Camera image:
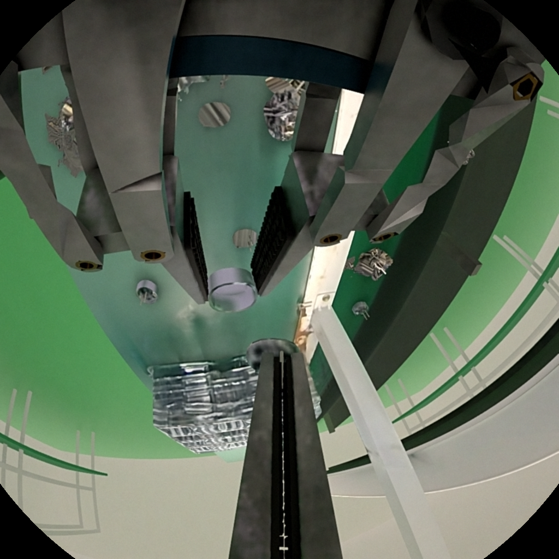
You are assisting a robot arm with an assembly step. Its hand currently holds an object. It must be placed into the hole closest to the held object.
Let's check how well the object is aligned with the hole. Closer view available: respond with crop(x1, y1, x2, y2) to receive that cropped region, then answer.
crop(200, 260, 330, 390)
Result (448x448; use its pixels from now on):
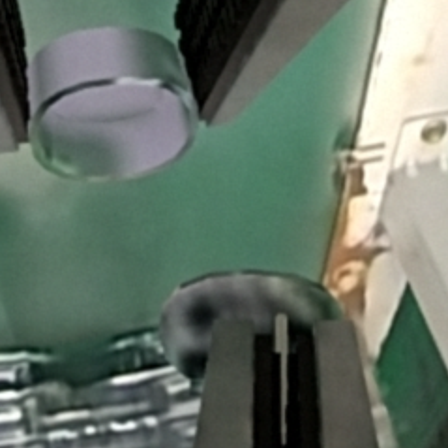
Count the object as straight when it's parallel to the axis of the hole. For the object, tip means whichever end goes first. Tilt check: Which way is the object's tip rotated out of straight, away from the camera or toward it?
The tip is rotated 21° away from the camera.
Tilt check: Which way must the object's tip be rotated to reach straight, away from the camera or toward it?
The tip must be rotated 21° toward the camera.
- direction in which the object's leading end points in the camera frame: [0.00, -0.38, 0.93]
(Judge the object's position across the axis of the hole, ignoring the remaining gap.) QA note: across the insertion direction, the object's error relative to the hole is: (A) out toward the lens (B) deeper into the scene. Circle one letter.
B
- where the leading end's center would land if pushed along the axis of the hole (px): [192, 122]
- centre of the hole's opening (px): [115, 131]
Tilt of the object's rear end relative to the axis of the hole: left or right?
left
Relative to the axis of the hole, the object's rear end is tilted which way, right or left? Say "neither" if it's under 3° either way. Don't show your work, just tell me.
left
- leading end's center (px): [252, 331]
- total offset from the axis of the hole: 12.4 mm
